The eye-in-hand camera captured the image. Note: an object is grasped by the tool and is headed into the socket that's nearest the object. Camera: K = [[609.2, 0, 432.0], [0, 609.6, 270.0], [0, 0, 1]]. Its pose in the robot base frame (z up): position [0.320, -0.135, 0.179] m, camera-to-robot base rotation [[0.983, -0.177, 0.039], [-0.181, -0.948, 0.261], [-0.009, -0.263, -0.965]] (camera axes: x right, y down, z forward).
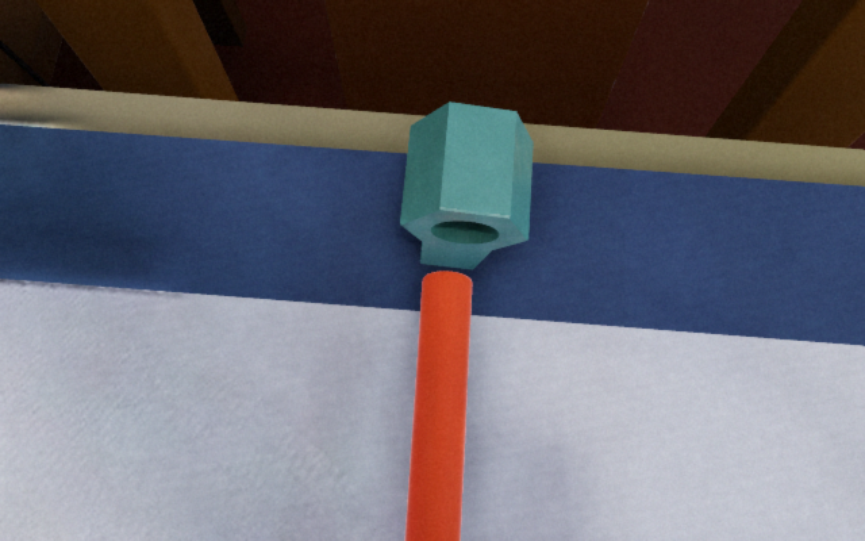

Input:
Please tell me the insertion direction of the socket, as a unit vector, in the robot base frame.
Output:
[0.27, 0.96, 0.00]
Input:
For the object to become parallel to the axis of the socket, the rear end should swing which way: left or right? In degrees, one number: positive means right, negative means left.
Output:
-2
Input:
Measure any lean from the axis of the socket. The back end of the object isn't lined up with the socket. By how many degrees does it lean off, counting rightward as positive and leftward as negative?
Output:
+2°
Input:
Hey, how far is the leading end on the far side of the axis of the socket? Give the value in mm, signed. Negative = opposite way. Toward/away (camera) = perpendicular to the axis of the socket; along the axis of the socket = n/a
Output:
5
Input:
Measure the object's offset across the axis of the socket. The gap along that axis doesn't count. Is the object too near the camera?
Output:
No
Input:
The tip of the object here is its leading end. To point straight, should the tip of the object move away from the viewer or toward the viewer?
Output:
toward
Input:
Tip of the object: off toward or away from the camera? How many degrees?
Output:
Away, 5°
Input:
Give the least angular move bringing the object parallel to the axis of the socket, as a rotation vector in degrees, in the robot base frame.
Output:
[5, -1, -1]
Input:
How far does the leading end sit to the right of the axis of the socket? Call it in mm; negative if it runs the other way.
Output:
-3
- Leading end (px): (447, 278)
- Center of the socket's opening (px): (464, 233)
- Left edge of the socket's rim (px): (430, 230)
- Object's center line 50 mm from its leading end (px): (435, 489)
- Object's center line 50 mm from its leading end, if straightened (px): (429, 488)
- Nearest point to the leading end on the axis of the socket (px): (461, 274)
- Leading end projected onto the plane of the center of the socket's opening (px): (450, 238)
